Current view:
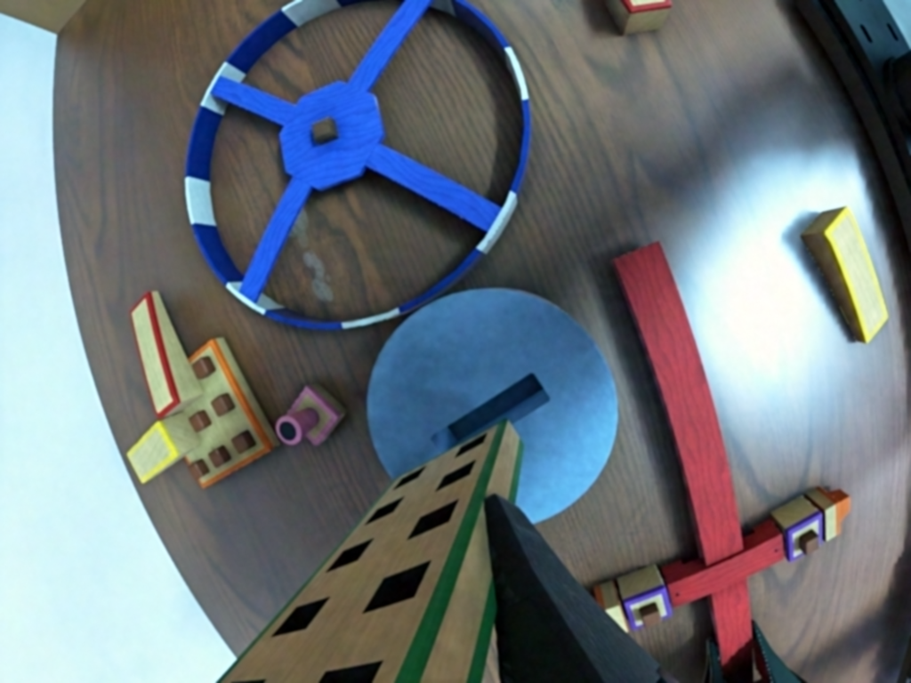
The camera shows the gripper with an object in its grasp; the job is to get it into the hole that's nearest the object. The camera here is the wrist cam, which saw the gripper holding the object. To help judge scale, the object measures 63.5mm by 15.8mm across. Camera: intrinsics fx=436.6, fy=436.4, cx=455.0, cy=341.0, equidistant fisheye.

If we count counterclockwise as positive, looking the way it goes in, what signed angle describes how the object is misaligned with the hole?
-2.1°
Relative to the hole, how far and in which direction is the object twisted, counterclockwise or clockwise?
It's twisted 2.1° clockwise.
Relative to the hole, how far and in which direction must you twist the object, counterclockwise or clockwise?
Twist it 2.1° counterclockwise.
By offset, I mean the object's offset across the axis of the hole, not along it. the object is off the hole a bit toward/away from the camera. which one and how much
away, 15 mm
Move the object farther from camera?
No
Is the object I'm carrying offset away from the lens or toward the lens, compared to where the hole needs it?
It's offset away from the lens.
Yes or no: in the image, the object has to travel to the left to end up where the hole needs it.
No
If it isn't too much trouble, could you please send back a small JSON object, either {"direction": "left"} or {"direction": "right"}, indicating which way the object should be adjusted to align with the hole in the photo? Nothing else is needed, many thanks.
{"direction": "right"}
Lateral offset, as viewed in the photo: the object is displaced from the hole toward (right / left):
Left
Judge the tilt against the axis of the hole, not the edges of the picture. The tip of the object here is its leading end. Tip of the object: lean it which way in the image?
Left
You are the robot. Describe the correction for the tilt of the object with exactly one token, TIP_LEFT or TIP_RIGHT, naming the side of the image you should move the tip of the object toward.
TIP_LEFT
